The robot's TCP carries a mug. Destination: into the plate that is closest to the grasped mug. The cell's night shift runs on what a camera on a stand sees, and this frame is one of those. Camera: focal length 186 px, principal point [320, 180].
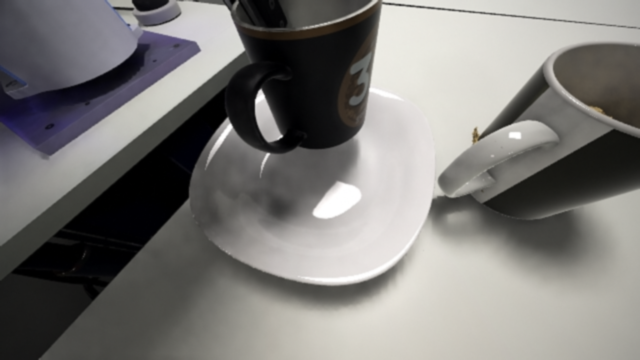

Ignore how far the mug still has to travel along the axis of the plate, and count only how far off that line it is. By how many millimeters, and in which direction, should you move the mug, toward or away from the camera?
35.3 mm toward the camera

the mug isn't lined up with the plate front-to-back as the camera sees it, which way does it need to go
forward, toward the camera

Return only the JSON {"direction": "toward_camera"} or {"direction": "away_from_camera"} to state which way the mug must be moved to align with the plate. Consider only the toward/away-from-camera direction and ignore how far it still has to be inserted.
{"direction": "toward_camera"}

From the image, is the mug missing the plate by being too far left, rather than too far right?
No

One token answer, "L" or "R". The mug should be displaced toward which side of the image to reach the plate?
L

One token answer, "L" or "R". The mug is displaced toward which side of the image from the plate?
R
